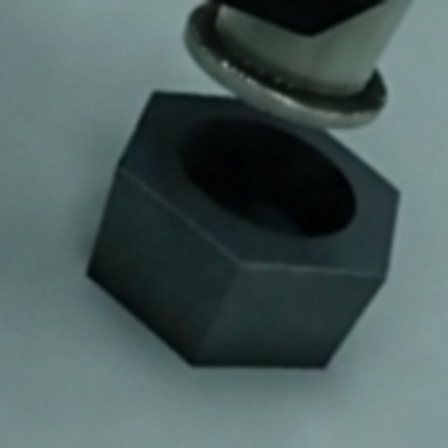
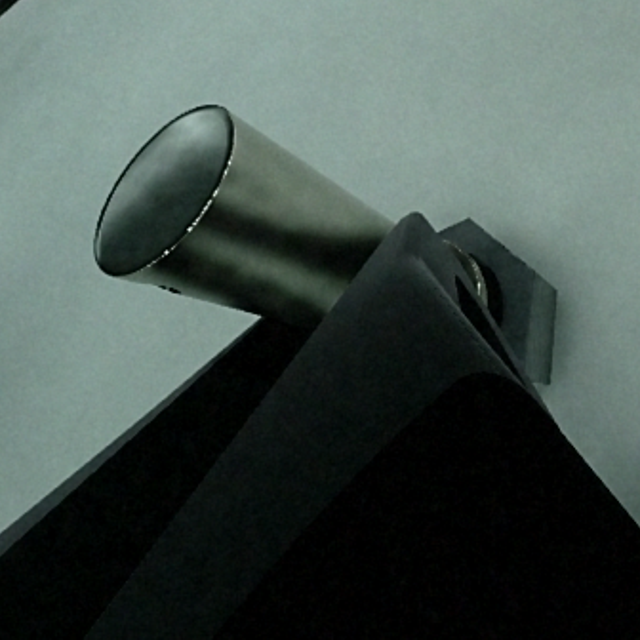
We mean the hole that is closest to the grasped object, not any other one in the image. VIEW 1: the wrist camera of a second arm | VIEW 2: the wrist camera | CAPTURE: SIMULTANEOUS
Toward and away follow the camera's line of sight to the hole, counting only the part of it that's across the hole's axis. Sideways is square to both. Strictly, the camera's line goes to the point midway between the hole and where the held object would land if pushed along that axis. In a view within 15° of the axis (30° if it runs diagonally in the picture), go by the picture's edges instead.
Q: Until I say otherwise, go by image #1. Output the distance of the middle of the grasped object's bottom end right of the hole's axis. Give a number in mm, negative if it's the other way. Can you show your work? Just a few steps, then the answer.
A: Leading end at x=282, y=68, hole at x=268, y=173
Gap along the axis ≈ 20.6 mm
Pushed straight in, it lands at x=237, y=172
Its miss has a component of 29.1 px left
Scale that way ≈ 7.24 px/mm
Offset = 29.1 / 7.24 = 4.0 mm
Answer: -4.0
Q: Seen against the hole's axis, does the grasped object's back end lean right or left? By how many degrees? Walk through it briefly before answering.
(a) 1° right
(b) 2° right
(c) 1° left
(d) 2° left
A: Leading end at x=282, y=68
10 mm back along its center line: x=309, y=13
If it were straight, that would be at x=307, y=12
The difference has a component of 2.6 px right
At about 8.64 px/mm, that's 2.6 / 8.64 = 0.3 mm
Its back end leans asin(0.3 / 10) = 2° that way, so its leading end points left
Answer: b
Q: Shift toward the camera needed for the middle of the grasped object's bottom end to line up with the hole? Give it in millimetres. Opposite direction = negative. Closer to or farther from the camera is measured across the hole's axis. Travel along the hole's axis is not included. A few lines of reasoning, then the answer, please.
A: Image #1: leading end at x=282, y=68, hole at x=268, y=173
Image #2: leading end at x=429, y=304, hole at x=452, y=305
Let g be the gap along the axis, d the offset away from image #1's camera, and s the offset to the right in image #1
s ≈ -4.0 mm
In image #1 it looks 14.9 mm out along the axis: 0.81 g + 0.59 d + 0.01 s = 14.9
In image #2 it looks 1.5 mm across the axis (down is positive): 0.59 d - 0.81 s = 1.5
Solving: g = 20.6 mm, d = -2.9 mm
Answer: -2.9
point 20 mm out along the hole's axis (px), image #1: x=315, y=75
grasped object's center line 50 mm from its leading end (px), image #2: x=256, y=224
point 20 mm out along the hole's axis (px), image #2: x=415, y=289
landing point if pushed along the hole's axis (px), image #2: x=466, y=319
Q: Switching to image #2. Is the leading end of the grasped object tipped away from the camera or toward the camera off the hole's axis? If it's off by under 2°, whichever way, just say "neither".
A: neither
